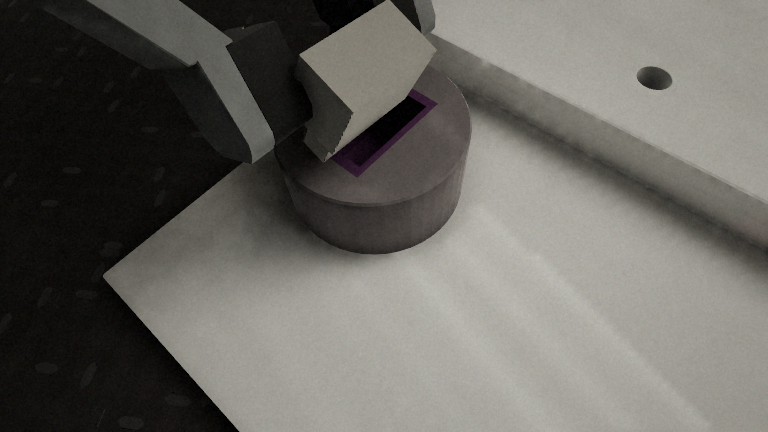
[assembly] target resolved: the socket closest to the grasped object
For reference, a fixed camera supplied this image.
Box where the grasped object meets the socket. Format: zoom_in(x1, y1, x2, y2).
zoom_in(120, 10, 440, 330)
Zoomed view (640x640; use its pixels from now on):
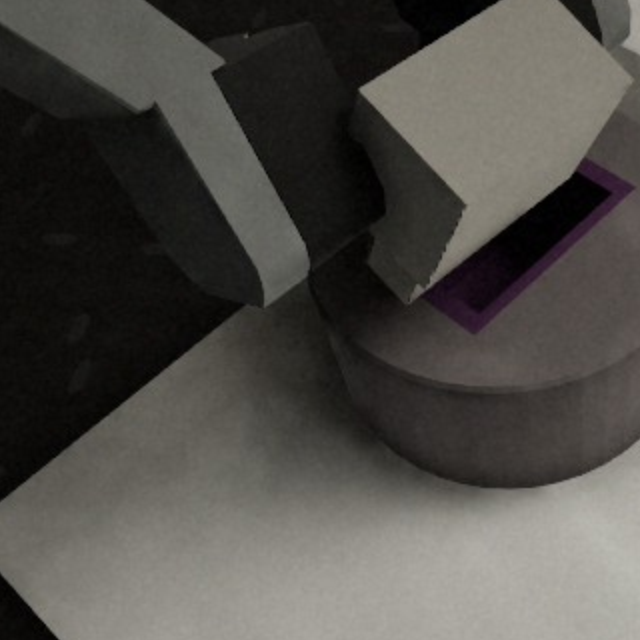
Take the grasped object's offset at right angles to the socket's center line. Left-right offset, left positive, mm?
8 mm
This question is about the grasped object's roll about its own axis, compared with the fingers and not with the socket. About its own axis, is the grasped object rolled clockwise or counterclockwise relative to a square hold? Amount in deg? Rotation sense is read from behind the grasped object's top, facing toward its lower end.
0 degrees
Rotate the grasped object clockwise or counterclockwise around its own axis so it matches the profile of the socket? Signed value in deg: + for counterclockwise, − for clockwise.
1
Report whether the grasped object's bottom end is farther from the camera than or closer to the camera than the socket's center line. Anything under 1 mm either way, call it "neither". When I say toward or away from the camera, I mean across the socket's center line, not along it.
closer
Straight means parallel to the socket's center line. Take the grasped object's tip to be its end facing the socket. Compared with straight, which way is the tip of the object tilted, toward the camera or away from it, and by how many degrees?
Away from the camera, 15°
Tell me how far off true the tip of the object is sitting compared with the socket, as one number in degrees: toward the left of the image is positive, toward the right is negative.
18°
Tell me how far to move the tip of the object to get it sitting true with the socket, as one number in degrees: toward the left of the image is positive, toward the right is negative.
-18°
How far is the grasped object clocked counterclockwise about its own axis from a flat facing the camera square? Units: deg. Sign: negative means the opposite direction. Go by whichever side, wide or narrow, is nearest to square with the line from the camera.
-25
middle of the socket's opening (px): [501, 220]
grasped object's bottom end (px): [436, 234]
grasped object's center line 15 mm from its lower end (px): [471, 157]
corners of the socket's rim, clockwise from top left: [387, 248], [521, 138], [612, 193], [479, 313]
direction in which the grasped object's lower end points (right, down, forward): [-0.31, 0.30, 0.90]
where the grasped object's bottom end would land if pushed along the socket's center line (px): [444, 277]
